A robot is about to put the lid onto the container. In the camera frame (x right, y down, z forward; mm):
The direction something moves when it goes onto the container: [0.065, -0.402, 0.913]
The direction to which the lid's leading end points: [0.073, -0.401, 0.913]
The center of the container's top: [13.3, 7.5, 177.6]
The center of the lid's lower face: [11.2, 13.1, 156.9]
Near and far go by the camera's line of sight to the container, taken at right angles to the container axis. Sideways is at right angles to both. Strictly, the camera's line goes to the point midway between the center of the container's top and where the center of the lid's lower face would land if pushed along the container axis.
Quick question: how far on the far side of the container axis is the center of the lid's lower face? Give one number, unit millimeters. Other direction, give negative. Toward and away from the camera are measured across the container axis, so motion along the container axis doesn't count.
-3.2
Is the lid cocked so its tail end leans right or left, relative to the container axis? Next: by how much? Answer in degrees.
0.4 degrees left
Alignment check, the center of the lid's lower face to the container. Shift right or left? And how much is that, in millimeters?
0.5 mm right
